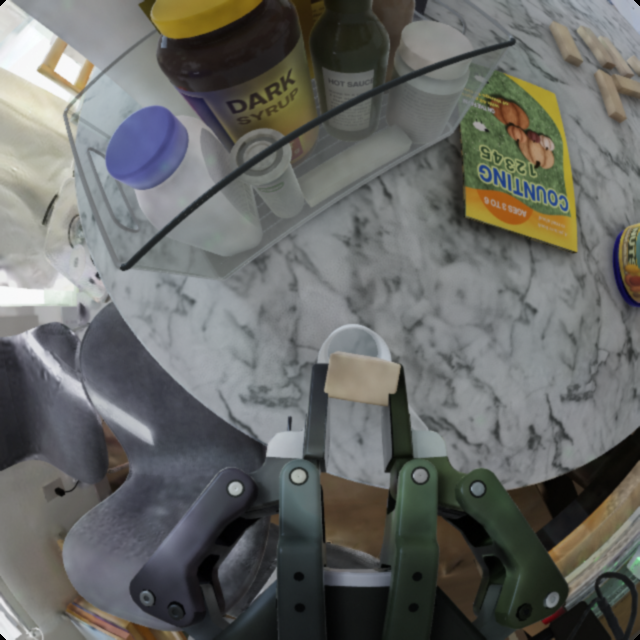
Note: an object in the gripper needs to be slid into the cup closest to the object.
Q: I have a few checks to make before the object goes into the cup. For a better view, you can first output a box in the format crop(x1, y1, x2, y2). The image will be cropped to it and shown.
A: crop(290, 290, 450, 450)
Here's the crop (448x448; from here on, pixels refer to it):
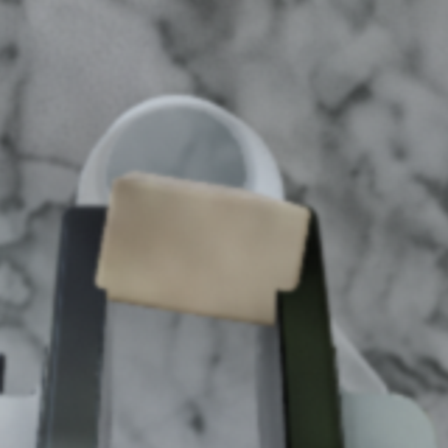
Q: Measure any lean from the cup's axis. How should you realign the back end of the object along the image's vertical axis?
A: Tilt it down
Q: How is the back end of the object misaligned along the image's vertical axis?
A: Tilted up
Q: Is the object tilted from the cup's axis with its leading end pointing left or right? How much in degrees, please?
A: 0°
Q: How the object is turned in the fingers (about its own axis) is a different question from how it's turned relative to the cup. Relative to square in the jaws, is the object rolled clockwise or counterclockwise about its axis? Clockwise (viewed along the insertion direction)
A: Clockwise
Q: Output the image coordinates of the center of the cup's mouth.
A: (181, 206)
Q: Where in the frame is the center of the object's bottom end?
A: (183, 216)
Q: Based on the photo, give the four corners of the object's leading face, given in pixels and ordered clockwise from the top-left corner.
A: (131, 170), (248, 189), (235, 261), (119, 242)
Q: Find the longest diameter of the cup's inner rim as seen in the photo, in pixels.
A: 198 px
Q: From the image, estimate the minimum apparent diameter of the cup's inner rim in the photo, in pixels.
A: 192 px
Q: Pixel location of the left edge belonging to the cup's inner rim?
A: (81, 205)
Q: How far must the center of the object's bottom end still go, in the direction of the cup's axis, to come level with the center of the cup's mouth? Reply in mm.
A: Can't tell exactly when looking along the axis: probably 0 to 20 mm. A look from the side would settle it.
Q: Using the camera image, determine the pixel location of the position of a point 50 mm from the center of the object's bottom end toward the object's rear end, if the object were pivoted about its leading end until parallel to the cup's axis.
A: (194, 279)
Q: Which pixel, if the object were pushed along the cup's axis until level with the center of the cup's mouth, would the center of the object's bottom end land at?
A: (181, 204)
